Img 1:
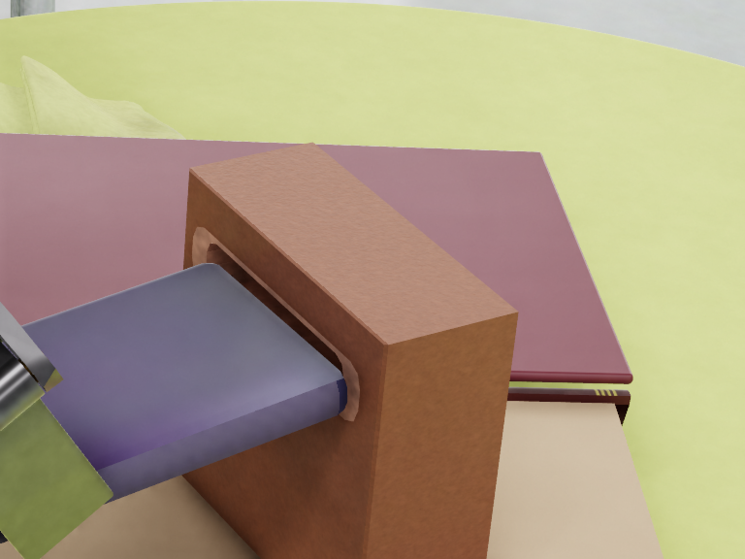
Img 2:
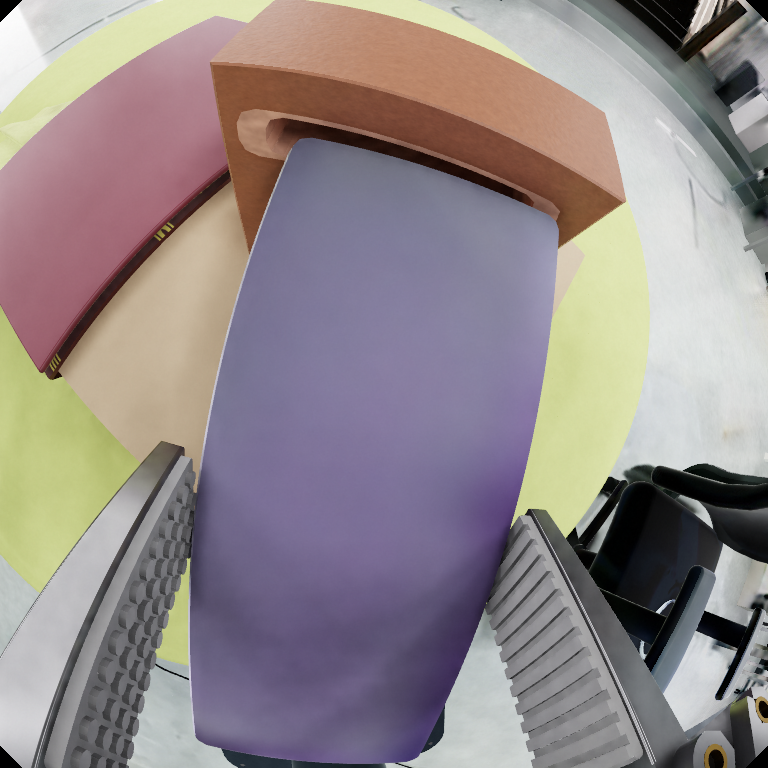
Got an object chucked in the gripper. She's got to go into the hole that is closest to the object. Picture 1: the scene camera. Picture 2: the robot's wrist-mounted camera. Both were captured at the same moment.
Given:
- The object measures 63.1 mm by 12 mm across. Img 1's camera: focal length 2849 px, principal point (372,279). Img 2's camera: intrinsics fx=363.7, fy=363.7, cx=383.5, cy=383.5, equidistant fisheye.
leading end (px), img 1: (283,331)
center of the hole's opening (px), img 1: (272,320)
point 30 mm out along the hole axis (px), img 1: (161,347)
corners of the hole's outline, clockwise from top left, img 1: (207,236), (345,362), (340,410), (204,282)
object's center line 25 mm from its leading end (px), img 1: (191,365)
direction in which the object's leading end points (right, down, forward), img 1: [0.84, -0.30, 0.45]
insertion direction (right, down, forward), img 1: [0.84, -0.20, 0.50]
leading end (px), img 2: (433,177)
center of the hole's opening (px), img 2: (402,167)
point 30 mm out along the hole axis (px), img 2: (374,279)
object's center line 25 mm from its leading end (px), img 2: (412,276)
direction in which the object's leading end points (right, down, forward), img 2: [0.21, -0.98, 0.06]
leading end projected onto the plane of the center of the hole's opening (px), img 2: (434,173)
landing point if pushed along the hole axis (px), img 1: (287,330)
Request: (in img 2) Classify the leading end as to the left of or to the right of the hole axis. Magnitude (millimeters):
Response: 7.2 mm right
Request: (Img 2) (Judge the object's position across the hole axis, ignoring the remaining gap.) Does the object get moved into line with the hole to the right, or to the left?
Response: left
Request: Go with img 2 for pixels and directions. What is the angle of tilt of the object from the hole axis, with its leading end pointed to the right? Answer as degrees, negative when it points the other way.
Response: 0
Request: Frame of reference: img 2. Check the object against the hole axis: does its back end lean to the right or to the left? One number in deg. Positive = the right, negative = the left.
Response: 0
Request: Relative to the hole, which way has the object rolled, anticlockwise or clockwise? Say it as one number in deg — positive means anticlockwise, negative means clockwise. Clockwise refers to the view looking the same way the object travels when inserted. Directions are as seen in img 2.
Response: 1
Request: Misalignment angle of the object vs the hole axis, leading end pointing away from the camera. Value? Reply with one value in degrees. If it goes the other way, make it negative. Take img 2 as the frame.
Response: -6
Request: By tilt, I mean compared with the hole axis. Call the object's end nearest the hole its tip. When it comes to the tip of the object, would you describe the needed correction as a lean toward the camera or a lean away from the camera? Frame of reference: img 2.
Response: Away
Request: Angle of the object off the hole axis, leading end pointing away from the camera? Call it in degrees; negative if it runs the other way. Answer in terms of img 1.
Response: -3
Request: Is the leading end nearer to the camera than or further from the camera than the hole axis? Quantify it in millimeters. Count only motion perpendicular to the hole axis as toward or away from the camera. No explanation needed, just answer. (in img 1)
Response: 6.5 mm nearer
